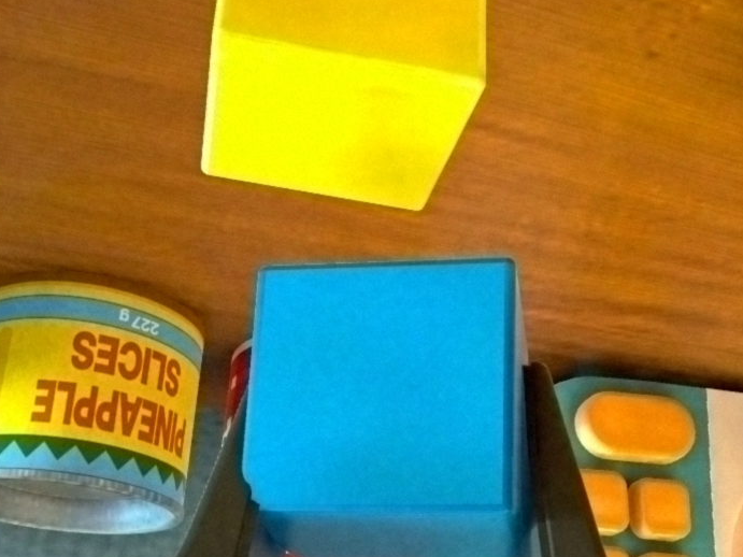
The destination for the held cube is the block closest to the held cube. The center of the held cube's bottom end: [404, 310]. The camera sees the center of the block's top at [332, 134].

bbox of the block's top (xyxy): [197, 30, 488, 215]
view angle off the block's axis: 55°
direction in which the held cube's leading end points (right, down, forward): [0.02, -0.93, 0.37]
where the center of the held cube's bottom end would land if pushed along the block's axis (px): [409, 185]
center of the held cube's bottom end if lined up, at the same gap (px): [322, 267]
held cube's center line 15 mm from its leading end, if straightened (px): [399, 423]
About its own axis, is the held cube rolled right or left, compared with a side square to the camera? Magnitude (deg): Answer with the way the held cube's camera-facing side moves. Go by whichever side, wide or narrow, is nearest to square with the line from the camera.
left, 10°
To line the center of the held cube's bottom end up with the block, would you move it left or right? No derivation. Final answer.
left
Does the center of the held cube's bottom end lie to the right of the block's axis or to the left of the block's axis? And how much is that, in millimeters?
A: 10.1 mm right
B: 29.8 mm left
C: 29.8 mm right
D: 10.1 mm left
A
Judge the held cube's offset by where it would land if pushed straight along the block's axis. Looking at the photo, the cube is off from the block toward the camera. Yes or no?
No
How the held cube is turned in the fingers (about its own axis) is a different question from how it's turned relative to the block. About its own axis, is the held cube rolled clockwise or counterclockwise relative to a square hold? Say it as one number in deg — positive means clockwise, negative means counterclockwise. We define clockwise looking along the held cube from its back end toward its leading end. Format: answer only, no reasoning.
-10
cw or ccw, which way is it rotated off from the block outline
ccw
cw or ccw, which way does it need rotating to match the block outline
cw
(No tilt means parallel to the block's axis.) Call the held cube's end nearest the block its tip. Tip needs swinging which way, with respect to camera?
Away from the camera.
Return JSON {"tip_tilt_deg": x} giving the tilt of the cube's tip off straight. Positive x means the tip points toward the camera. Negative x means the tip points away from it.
{"tip_tilt_deg": 2}
